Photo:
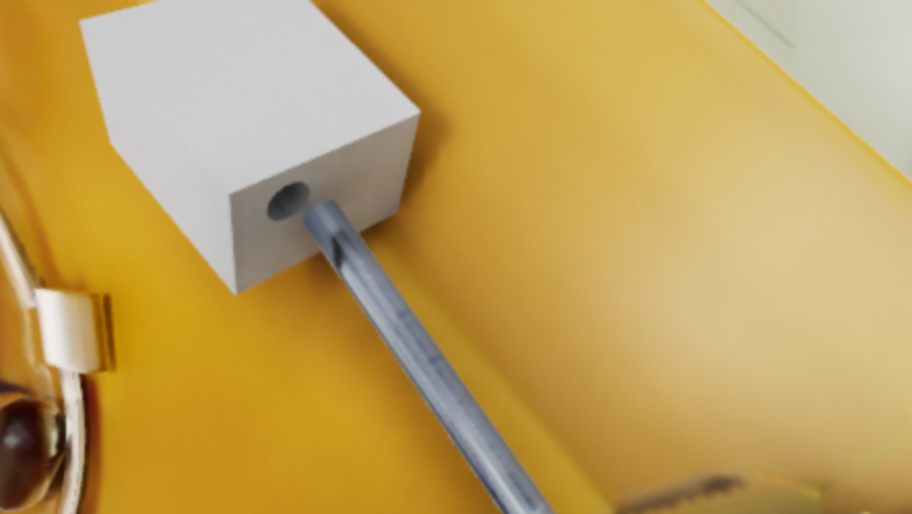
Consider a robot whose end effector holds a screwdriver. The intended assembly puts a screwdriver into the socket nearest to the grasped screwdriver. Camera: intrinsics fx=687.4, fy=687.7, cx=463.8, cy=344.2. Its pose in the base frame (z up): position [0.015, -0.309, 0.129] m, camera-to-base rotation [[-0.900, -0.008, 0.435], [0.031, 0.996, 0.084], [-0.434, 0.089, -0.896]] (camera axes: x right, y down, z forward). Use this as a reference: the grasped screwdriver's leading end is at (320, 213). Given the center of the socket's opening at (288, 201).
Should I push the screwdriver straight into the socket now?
No. Swing the screwdriver's tail end 6.4° right and 2.5° towards the camera, pivoting on its leading end. Shift the screwdriver 3 mm left and 6 mm towards the camera. Then push it straight in.
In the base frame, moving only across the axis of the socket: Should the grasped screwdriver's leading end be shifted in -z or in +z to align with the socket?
+z
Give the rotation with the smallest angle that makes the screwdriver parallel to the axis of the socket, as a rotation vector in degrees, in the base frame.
[0, 0, 7]
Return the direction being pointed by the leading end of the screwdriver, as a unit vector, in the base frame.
[0.61, -0.79, -0.01]
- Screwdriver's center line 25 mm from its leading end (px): (397, 324)
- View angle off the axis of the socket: 57.8°
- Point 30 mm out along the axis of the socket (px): (399, 326)
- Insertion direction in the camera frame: [-0.65, -0.72, 0.25]
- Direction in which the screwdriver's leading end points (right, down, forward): [-0.57, -0.79, 0.21]
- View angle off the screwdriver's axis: 62.7°
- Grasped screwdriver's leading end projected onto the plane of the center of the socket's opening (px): (312, 205)
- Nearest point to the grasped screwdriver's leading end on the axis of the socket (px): (296, 210)
